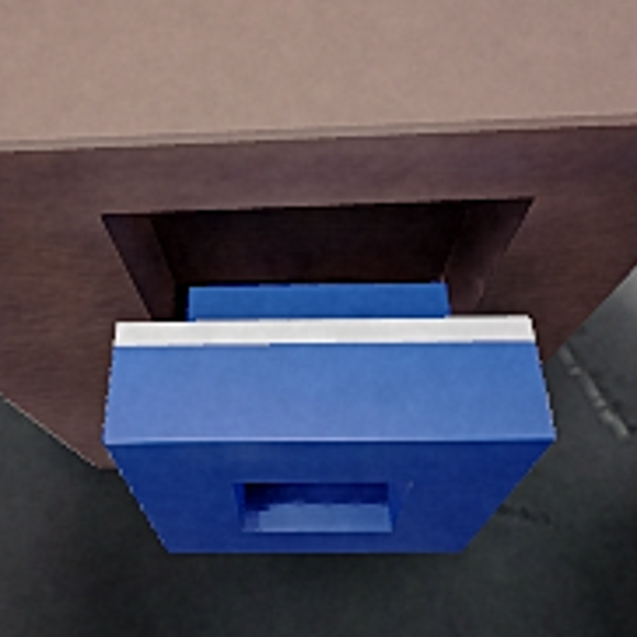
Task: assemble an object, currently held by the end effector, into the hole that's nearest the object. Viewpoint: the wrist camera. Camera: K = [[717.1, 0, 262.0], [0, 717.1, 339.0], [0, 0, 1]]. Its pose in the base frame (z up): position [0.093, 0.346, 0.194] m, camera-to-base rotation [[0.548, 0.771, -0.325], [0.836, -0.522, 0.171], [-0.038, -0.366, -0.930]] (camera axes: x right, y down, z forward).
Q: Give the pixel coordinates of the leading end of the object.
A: (313, 346)
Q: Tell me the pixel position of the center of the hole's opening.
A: (311, 297)
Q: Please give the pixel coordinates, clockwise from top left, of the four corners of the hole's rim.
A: (98, 214), (535, 197), (450, 351), (171, 360)
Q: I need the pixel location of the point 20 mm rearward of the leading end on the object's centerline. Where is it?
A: (318, 485)
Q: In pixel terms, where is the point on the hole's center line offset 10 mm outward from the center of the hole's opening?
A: (314, 368)
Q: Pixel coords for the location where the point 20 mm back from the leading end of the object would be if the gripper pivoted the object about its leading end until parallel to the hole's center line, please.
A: (319, 491)
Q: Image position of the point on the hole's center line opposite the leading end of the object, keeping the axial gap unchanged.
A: (313, 327)
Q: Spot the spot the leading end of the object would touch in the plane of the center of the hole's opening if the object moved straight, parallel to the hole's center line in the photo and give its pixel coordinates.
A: (312, 318)
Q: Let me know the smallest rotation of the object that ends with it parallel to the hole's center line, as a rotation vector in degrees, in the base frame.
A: [5, 7, 1]
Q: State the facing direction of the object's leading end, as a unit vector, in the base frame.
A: [-0.83, 0.54, -0.15]
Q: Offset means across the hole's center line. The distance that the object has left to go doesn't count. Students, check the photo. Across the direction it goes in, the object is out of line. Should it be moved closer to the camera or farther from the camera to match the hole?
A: Closer
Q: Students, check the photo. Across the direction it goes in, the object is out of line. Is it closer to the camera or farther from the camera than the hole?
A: Farther
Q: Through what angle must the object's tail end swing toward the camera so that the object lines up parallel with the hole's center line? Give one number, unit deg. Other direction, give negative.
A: -9
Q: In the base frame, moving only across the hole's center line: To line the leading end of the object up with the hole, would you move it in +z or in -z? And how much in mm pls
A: +z, 7.2 mm
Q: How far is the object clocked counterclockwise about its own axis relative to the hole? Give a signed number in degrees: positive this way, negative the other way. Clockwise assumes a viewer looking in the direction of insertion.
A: -1
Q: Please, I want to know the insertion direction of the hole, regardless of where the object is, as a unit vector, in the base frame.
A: [-0.84, 0.54, 0.00]
